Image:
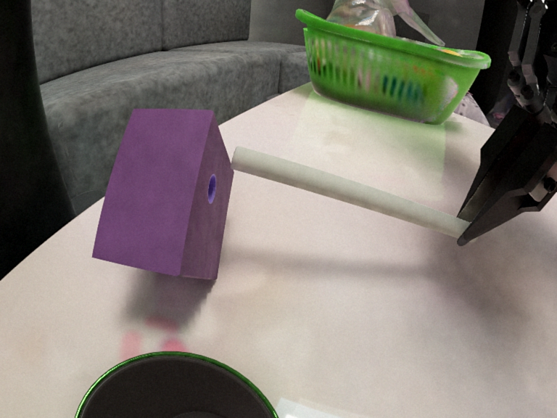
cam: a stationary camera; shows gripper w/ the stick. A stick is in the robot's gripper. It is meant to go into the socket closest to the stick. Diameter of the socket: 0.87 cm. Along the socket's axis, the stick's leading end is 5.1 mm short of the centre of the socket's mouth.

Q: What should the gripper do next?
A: Swing the stick's tail end 10° toward the top of the picture and 6° to the near side, pivoting on its leading end. Move the stick 10.9 mm toward the bottom of the picture and 3.7 mm to the near side. Then guide it straight in.
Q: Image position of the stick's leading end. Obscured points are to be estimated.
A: [233, 157]
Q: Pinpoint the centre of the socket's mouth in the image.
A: [212, 188]
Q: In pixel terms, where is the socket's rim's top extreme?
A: [213, 175]
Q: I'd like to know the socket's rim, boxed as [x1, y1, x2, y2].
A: [208, 175, 215, 202]
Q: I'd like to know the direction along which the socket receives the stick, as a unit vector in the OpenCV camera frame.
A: [-0.99, -0.12, 0.02]
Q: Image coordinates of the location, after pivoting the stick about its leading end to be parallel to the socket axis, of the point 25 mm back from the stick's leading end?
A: [309, 165]
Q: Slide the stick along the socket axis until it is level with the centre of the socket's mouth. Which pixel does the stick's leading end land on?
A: [218, 155]
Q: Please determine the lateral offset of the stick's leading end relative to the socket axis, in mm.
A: 11.5
